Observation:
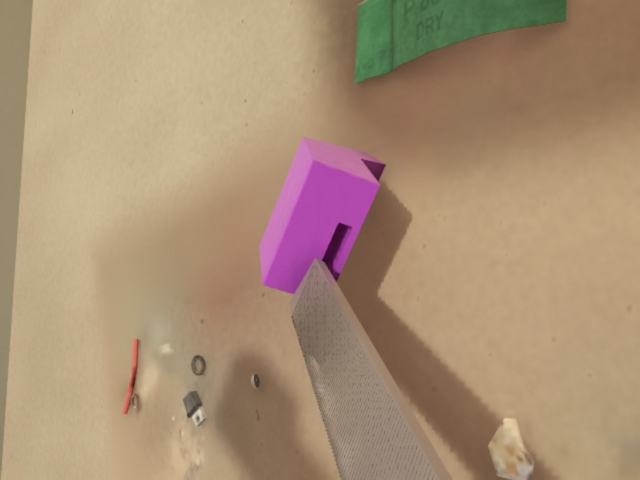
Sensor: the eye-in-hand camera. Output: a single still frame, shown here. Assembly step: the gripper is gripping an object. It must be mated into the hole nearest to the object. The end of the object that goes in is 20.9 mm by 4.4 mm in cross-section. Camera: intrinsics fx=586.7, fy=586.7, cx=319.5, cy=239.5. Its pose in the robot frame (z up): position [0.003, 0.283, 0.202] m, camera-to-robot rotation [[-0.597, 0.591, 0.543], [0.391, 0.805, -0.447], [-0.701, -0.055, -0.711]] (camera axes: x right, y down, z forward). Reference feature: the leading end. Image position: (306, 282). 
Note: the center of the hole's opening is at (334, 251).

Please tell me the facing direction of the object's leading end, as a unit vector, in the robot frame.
[0.44, -0.73, -0.53]
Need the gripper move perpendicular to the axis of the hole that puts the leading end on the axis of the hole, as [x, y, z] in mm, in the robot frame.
[-13.9, -2.9, -4.9]
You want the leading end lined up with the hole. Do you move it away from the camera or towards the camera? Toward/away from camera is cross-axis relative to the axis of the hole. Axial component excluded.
towards
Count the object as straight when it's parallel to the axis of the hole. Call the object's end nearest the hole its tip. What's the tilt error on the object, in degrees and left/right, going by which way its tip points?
4.2° left
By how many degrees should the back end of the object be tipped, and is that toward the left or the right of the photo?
4.2°, toward the left.
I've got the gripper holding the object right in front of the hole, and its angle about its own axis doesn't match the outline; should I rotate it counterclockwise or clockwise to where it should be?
Rotate it 9.7° counterclockwise.
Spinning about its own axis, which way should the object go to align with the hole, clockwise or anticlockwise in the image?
It should go anticlockwise.
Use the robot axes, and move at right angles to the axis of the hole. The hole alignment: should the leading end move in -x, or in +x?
-x
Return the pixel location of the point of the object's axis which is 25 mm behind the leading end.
(318, 309)
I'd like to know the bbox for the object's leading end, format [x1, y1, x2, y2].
[288, 257, 324, 306]
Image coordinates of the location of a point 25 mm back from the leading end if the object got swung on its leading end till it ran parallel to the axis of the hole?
(314, 315)
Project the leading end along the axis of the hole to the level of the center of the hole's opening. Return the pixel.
(305, 278)
